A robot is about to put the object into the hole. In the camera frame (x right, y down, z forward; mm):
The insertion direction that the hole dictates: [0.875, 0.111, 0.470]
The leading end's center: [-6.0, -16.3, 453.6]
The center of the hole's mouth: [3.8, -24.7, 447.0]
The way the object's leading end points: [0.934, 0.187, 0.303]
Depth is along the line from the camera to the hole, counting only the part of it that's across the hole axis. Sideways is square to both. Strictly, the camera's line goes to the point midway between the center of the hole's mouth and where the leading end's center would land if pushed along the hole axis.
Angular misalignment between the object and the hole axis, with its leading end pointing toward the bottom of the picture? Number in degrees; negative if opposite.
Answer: 3.4

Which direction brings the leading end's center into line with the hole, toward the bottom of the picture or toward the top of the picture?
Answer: Up

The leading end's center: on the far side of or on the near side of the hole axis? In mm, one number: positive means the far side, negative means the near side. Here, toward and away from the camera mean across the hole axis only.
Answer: 9.5

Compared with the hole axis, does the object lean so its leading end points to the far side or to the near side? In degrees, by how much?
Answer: 10.5 deg to the near side
